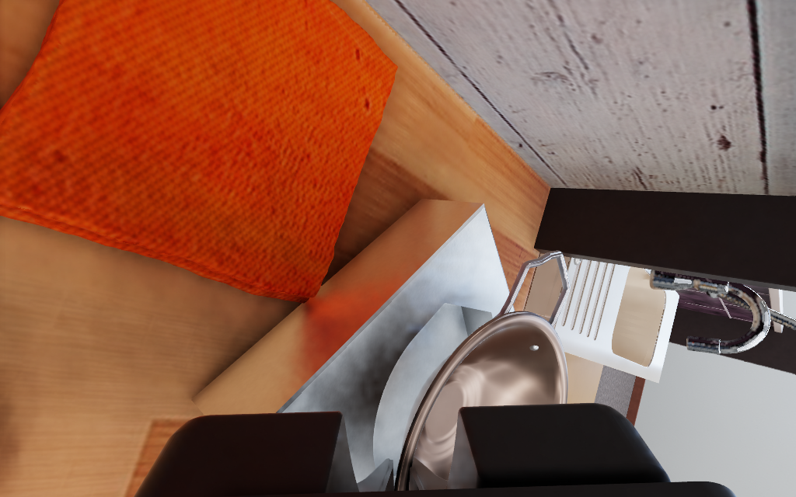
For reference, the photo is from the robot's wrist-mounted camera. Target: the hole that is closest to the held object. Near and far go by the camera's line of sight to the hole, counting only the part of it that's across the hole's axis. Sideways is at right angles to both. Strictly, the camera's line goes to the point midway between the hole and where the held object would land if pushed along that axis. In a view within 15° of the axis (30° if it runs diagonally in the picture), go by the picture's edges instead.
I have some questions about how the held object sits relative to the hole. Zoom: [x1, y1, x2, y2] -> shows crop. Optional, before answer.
[220, 147, 570, 497]
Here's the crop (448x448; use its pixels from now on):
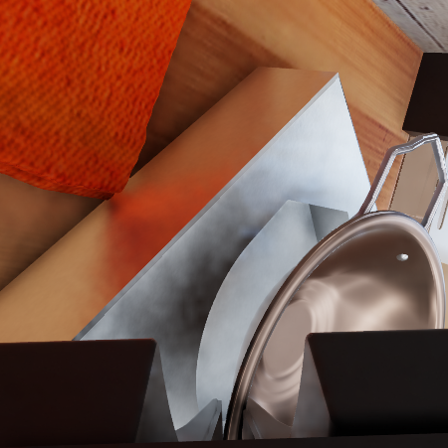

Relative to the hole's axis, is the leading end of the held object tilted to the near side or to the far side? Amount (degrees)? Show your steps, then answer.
Leading end at (286, 338)
10 mm back along its center line: (308, 351)
If it were straight, that would be at (309, 350)
The difference has a component of 1.0 px to the near side
At about 1.59 px/mm, that's 1.0 / 1.59 = 0.6 mm
Its tail end leans asin(0.6 / 10) = 3° that way, so its leading end points to the far side
So: Far side, 3°

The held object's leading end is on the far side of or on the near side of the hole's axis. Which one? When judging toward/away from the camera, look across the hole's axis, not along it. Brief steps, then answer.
Leading end at (286, 338), hole at (288, 326)
Gap along the axis ≈ 3.4 mm
Pushed straight in, it lands at (278, 334)
Its miss has a component of 6.4 px to the near side
Scale that way ≈ 1.6 px/mm
Offset = 6.4 / 1.6 = 4.0 mm
So: Near side

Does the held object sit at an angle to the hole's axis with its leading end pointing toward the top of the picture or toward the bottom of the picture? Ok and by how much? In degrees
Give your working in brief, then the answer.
Leading end at (286, 338)
10 mm back along its center line: (308, 351)
If it were straight, that would be at (309, 350)
The difference has a component of 0.8 px toward the bottom of the picture
At about 3.19 px/mm, that's 0.8 / 3.19 = 0.3 mm
Its tail end leans asin(0.3 / 10) = 2° that way, so its leading end points toward the top of the picture
So: Up, 2°

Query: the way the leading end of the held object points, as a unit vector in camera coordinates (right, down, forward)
[-0.64, -0.12, 0.75]

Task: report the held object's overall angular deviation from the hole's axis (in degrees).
4°
